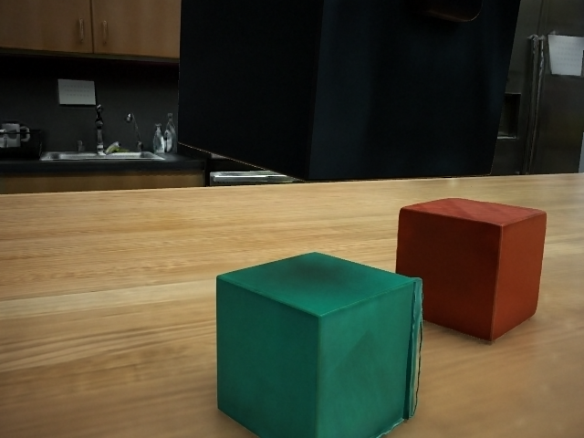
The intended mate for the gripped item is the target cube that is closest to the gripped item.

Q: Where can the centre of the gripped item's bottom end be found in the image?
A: (327, 159)
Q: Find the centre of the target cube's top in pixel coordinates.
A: (318, 276)
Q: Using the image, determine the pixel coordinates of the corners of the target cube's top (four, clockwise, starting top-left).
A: (213, 274), (317, 249), (423, 278), (320, 316)
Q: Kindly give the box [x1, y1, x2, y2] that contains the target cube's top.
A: [213, 249, 423, 316]
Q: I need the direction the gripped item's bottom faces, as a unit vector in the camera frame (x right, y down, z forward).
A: [-0.08, 0.97, 0.23]
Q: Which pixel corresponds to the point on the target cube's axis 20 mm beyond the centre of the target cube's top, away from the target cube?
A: (320, 211)
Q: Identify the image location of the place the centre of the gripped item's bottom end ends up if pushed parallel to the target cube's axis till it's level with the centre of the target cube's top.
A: (323, 274)
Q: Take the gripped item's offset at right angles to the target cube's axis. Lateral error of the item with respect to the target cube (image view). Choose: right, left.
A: Right
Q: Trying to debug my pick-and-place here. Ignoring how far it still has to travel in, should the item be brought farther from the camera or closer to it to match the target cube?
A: Closer
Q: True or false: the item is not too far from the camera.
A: False
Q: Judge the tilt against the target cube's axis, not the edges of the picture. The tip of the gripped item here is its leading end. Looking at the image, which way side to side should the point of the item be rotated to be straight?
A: Right
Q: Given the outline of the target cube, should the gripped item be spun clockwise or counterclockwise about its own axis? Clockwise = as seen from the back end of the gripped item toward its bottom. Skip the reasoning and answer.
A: counterclockwise
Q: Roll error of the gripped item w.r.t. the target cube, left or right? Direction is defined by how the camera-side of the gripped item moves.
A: left
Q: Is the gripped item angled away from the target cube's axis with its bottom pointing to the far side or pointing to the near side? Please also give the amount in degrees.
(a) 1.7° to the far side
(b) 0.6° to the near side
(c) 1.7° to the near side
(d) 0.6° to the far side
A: a
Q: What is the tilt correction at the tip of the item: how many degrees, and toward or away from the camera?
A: 1.7° toward the camera
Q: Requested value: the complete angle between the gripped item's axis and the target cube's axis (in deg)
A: 4.1
